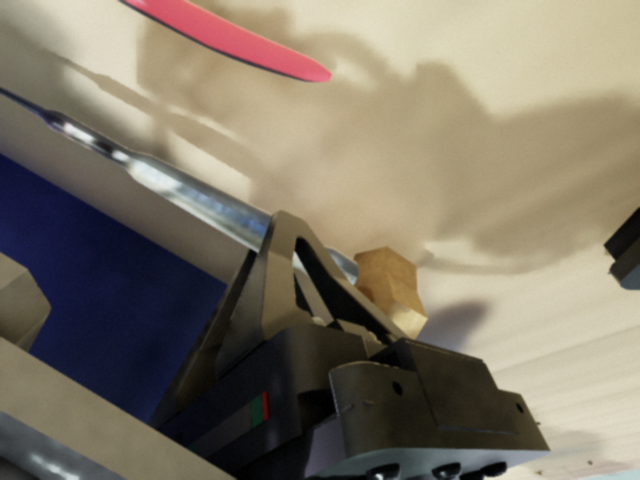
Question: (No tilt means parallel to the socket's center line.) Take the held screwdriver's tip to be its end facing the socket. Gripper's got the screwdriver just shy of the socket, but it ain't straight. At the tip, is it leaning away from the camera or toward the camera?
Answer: Toward
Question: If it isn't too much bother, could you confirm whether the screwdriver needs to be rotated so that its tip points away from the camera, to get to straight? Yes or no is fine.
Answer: Yes
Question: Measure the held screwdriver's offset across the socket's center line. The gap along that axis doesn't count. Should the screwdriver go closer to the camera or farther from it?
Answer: Farther
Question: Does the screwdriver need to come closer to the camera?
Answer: No.
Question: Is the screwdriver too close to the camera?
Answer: Yes.
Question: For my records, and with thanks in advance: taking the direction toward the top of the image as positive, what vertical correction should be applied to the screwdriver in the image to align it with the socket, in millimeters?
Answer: -7.7 mm
